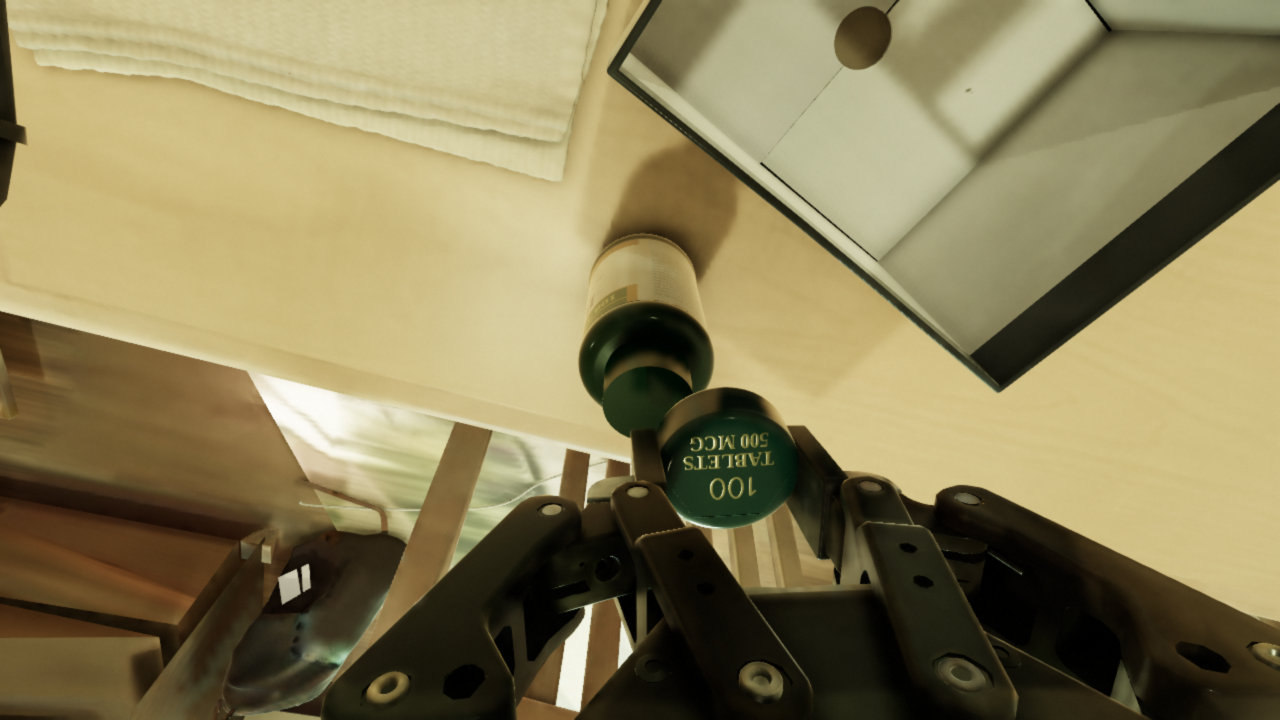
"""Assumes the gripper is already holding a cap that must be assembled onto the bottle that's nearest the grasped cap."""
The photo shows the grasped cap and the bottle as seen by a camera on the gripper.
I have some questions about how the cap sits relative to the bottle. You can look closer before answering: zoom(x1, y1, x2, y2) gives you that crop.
zoom(500, 160, 890, 550)
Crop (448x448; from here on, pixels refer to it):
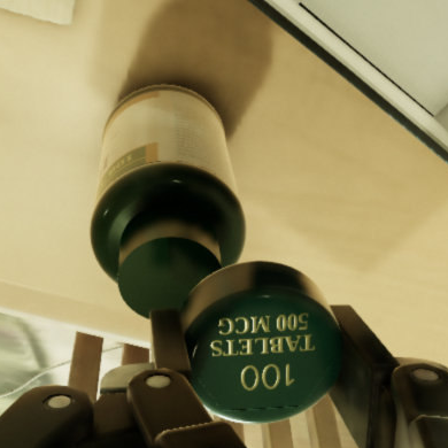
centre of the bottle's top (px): (170, 281)
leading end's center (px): (252, 326)
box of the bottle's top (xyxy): [118, 236, 224, 322]
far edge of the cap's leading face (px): (258, 386)
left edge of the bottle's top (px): (118, 288)
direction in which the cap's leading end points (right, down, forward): [-0.01, -0.44, 0.90]
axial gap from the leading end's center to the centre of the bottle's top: 24 mm
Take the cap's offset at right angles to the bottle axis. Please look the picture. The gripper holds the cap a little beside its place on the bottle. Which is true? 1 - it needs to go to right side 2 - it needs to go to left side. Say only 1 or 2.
2
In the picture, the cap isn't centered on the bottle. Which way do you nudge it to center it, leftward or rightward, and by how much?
Leftward, 21 mm
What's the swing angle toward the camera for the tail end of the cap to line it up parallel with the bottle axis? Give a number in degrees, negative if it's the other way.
-5.4
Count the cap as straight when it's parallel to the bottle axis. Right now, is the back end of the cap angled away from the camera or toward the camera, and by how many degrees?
Toward the camera, 5.4 degrees
